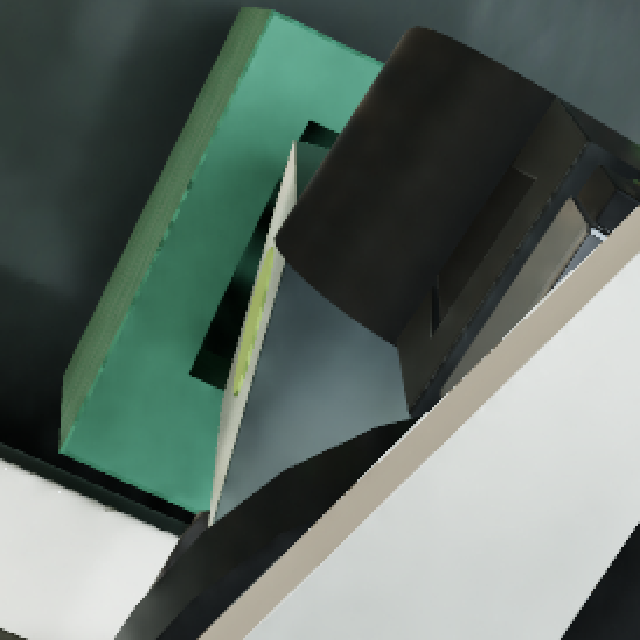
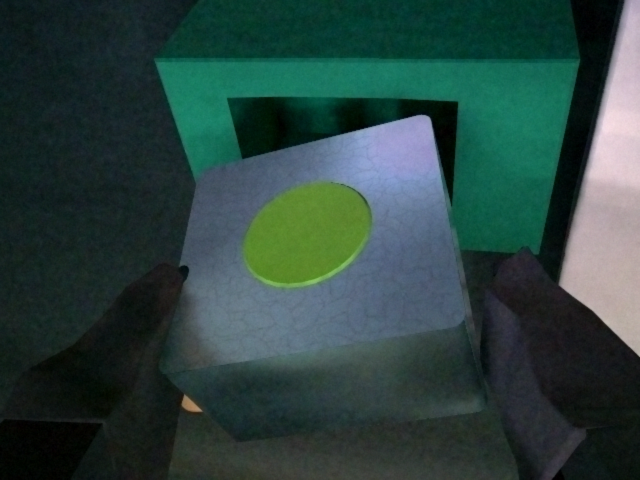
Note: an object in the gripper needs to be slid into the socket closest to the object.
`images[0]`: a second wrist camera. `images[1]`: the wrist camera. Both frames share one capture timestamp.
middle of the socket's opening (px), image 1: (322, 279)
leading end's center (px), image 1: (335, 290)
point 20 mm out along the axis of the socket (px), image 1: (347, 310)
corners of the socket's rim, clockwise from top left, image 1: (307, 118), (454, 188), (336, 442), (185, 373)
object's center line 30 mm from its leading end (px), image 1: (343, 381)
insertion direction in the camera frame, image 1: [-0.13, 0.04, 0.99]
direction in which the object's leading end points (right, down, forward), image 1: [0.01, -0.11, 0.99]
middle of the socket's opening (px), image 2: (343, 154)
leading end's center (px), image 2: (329, 189)
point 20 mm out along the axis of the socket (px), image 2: (320, 233)
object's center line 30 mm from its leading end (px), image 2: (329, 344)
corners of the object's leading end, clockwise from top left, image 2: (199, 169), (429, 112), (451, 208), (251, 250)
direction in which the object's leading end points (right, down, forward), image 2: [0.01, -0.75, 0.66]
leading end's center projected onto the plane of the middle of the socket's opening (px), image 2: (340, 154)
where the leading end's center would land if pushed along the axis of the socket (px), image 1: (323, 276)
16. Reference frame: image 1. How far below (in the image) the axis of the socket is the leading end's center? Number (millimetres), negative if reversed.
-1
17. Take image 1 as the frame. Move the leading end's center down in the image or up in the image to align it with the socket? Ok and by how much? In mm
down, 1 mm
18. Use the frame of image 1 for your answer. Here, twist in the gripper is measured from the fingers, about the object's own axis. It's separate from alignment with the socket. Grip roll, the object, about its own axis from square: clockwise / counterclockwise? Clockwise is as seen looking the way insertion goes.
counterclockwise
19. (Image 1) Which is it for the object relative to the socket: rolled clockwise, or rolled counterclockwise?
counterclockwise
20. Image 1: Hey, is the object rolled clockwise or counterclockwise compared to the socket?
counterclockwise
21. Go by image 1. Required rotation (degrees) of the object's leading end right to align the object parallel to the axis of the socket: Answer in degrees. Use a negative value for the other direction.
-7.8
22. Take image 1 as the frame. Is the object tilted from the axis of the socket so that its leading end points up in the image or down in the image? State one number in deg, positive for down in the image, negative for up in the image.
-8.2
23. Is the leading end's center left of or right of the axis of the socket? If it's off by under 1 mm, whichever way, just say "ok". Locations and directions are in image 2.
ok
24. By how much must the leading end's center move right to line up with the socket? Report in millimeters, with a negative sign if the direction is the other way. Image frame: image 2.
1
